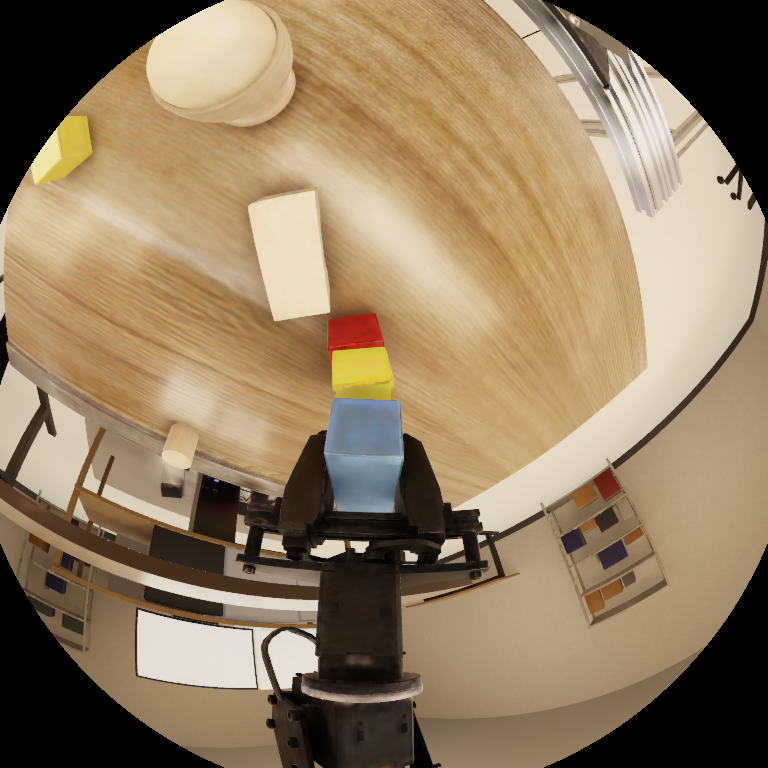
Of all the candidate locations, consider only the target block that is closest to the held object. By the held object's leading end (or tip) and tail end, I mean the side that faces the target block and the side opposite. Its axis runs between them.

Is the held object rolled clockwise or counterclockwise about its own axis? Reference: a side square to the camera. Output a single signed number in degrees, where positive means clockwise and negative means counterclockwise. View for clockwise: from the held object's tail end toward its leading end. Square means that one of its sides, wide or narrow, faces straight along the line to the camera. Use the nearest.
-1

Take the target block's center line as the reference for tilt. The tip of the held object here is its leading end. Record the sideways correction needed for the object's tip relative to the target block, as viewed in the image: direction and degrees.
Left, 9°

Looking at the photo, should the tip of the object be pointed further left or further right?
It should be pointed further left.

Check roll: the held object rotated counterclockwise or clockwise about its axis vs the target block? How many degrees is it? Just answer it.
1 degree clockwise

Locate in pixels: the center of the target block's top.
[364, 425]

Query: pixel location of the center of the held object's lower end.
[366, 438]

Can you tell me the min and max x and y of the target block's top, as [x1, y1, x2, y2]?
[331, 380, 395, 458]

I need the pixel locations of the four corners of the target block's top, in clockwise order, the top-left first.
[331, 386], [395, 380], [388, 453], [340, 458]

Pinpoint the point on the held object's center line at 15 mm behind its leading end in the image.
[365, 463]

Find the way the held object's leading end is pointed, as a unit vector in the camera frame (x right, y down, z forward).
[0.00, -0.68, 0.73]

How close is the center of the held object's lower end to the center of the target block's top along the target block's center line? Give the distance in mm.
8.9 mm

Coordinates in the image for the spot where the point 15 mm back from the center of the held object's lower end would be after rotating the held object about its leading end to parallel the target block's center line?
[370, 463]

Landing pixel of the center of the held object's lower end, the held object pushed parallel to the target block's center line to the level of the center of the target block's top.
[364, 425]
